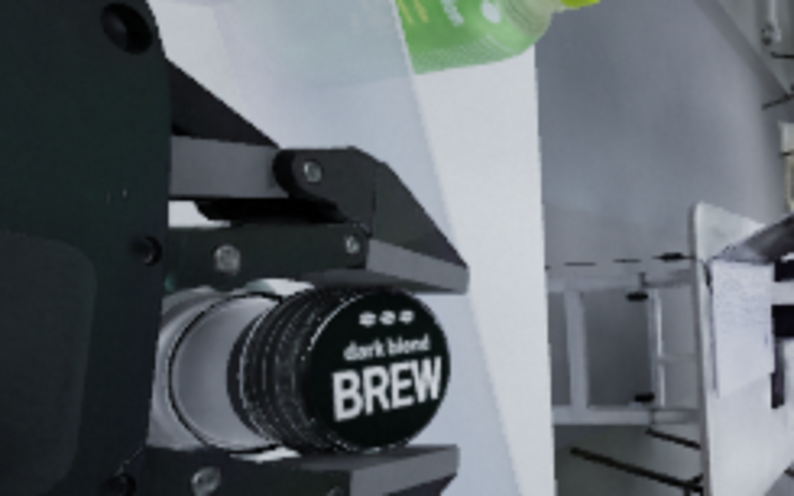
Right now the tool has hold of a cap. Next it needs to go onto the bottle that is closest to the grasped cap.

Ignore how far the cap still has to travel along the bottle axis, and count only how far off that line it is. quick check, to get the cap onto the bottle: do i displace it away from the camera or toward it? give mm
away from the camera, 2.2 mm
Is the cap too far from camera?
No
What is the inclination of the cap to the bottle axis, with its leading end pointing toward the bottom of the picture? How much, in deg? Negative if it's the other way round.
-1
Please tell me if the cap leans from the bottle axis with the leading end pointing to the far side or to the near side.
far side
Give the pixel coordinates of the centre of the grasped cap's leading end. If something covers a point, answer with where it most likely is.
(328, 368)
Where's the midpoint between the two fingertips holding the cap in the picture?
(411, 369)
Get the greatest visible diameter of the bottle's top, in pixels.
148 px
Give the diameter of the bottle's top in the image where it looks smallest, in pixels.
136 px
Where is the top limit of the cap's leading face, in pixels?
(332, 286)
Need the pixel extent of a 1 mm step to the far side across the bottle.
4.1
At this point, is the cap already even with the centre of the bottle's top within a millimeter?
no
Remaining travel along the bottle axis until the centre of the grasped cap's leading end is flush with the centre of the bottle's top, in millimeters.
9.8 mm
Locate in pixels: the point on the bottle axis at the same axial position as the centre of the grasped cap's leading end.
(337, 370)
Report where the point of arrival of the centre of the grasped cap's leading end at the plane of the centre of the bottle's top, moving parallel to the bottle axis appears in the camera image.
(295, 369)
